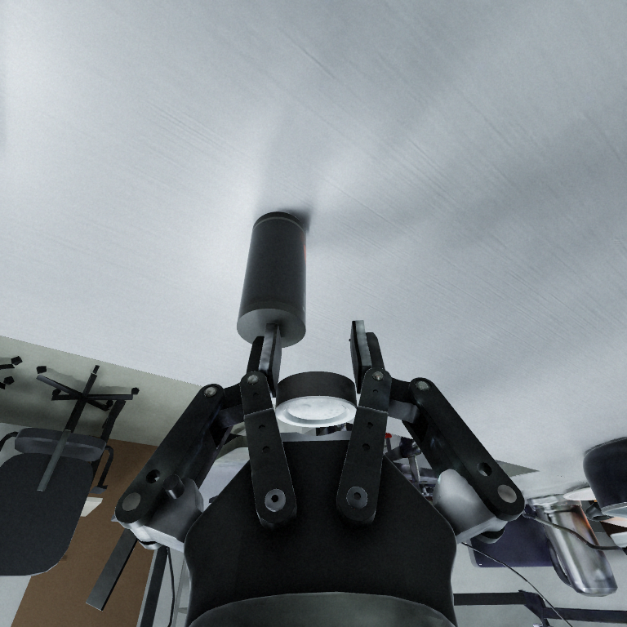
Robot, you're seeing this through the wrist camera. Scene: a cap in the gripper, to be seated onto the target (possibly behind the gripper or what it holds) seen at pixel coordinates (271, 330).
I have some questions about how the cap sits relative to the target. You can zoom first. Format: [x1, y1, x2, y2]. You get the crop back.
[210, 140, 510, 440]
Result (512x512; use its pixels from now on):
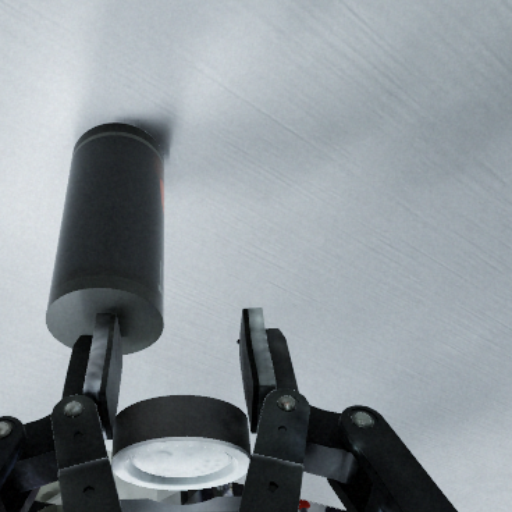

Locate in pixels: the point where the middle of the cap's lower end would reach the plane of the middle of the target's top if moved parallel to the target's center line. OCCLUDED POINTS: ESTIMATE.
(178, 324)

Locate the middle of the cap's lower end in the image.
(180, 425)

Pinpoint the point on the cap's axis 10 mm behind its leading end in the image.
(181, 457)

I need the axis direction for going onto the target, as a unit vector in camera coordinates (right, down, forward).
[-0.01, -0.78, 0.62]

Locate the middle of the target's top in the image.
(105, 324)

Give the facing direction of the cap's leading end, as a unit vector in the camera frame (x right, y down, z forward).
[-0.01, -0.80, 0.60]

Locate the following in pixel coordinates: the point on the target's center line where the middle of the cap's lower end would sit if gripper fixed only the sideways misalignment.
(96, 426)

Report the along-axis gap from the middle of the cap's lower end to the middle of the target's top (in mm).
37.5

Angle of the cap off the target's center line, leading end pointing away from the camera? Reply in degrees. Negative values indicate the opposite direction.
-1

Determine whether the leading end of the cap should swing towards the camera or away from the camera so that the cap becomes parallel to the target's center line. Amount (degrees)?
1° away

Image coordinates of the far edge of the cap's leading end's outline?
(176, 451)

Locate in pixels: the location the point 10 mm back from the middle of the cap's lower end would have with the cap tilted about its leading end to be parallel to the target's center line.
(181, 457)

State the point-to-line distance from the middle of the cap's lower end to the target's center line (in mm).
25.3
